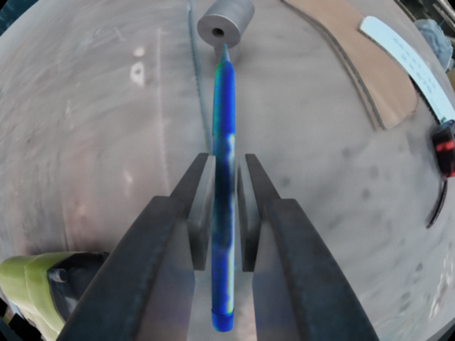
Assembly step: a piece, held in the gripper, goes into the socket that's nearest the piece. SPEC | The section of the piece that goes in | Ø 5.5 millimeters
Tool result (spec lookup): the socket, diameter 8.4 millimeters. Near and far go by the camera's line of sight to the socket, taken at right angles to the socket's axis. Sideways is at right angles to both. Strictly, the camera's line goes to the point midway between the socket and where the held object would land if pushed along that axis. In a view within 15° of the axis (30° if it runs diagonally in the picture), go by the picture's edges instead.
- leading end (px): (225, 44)
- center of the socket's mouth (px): (218, 32)
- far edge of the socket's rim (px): (215, 36)
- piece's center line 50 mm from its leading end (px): (224, 113)
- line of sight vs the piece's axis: 44°
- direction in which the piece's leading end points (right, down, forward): [0.01, -0.99, 0.15]
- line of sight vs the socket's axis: 44°
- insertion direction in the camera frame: [0.33, -0.93, 0.16]
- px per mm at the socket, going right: 1.5
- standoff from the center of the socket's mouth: 8 mm
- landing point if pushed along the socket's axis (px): (229, 37)

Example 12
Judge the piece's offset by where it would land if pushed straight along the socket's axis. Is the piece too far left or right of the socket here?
right

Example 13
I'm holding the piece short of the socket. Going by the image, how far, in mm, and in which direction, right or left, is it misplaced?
8 mm, right
